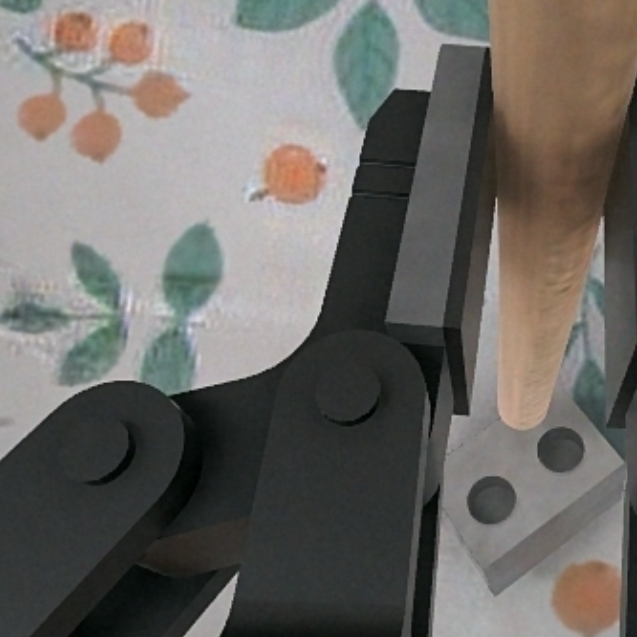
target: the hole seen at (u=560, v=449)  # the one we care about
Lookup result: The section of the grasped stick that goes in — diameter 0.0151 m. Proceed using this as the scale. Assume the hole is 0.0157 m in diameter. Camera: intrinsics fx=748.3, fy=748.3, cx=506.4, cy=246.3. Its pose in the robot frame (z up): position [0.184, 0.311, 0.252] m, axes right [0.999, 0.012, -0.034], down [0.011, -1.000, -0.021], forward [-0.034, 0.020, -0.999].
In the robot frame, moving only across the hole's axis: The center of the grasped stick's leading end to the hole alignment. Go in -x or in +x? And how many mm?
+x, 10.1 mm
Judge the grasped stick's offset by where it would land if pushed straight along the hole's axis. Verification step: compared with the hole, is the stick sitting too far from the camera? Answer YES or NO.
YES
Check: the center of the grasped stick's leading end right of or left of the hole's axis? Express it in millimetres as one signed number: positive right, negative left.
-9.9
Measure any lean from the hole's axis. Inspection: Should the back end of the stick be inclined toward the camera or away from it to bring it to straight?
The back end should be inclined 13.3° away from the camera.
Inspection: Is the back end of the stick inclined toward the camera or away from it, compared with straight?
The back end is inclined 13.3° toward the camera.
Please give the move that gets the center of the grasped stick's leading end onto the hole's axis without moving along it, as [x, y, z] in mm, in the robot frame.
[10.1, -0.5, 1.2]
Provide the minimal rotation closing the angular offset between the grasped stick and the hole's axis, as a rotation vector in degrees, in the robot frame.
[-13, -5, 3]
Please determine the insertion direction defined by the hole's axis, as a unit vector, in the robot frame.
[0.07, -0.58, -0.81]
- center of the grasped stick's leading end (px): x=522, y=405
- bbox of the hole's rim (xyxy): [536, 427, 584, 472]
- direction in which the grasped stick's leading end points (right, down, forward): [0.00, 0.41, 0.91]
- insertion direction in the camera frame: [0.09, 0.60, 0.80]
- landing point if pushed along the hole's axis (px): x=530, y=446
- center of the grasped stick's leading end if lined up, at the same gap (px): x=557, y=408
